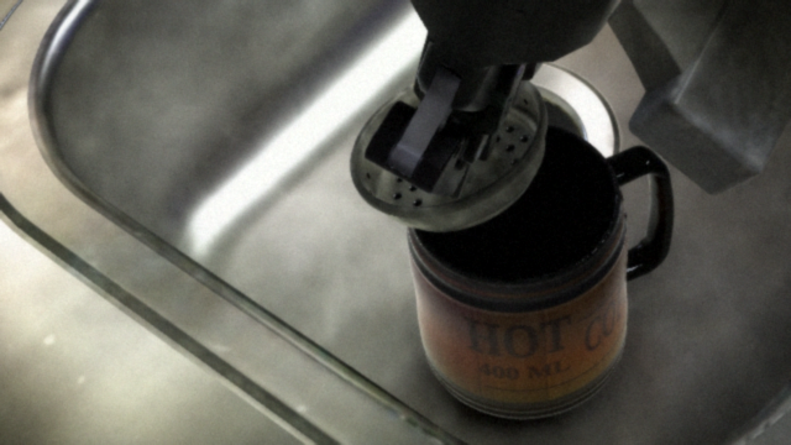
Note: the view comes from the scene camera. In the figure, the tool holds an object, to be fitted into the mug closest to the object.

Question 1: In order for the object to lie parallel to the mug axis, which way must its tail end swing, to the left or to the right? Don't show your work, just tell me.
Right
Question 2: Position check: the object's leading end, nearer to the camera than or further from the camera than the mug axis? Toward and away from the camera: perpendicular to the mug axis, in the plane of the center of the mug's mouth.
Further
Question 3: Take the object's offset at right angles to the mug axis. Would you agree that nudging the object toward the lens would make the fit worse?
No
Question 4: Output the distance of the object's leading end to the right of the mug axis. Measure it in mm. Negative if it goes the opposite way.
-19.2
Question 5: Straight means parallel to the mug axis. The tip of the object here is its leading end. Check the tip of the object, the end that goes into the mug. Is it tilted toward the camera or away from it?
Toward the camera
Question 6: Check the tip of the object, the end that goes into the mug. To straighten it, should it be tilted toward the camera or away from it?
Away from it
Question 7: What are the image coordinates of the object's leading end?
(464, 176)
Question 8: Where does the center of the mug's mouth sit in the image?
(514, 199)
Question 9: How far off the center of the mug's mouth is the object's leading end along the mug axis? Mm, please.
10.3 mm
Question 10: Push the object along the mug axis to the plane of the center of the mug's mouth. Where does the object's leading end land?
(466, 192)
